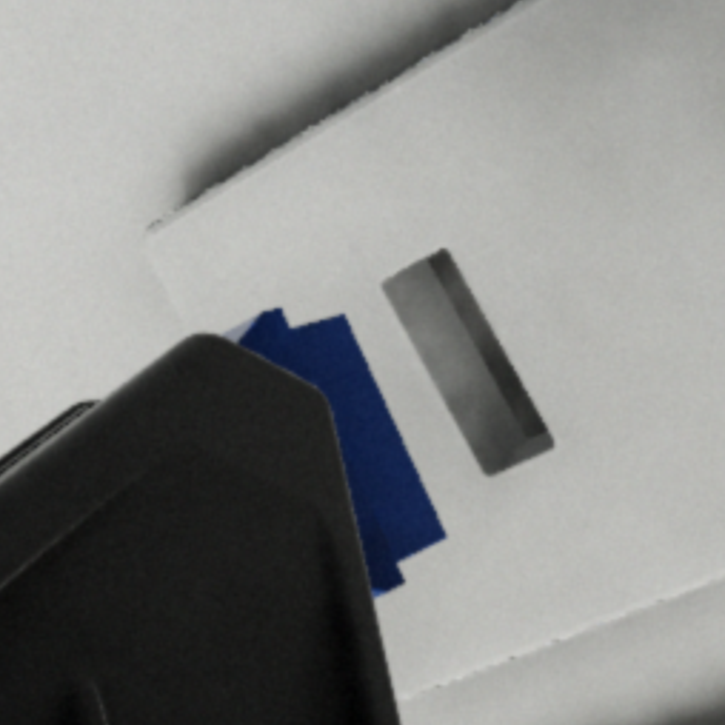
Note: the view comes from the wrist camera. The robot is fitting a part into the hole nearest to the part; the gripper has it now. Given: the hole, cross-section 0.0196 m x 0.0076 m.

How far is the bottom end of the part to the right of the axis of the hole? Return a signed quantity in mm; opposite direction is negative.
1.7
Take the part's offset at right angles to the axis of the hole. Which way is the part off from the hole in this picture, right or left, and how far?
Right, 1.7 mm
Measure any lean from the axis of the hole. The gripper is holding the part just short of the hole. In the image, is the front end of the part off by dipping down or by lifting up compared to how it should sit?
down
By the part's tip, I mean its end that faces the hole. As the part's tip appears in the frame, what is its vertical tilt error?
Tip tilted down
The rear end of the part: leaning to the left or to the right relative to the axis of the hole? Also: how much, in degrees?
left, 6 degrees
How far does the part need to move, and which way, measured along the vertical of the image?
1.5 mm toward the bottom
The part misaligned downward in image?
No
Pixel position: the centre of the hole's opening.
x=465, y=362
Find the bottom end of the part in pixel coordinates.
x=362, y=439
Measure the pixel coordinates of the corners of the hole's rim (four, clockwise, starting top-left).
x=377, y=281, x=444, y=245, x=557, y=446, x=486, y=478
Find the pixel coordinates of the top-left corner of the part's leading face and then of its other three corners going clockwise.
x=281, y=347, x=344, y=313, x=447, y=537, x=380, y=567
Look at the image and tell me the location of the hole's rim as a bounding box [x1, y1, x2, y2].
[377, 245, 557, 478]
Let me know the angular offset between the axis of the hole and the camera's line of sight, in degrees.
28 degrees
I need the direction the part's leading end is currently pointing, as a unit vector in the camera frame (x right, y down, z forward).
[0.57, -0.05, 0.82]
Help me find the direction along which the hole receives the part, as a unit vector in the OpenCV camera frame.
[0.49, -0.16, 0.86]
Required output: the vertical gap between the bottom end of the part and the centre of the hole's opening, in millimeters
24.6 mm
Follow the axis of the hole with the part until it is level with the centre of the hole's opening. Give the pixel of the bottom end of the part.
x=484, y=349
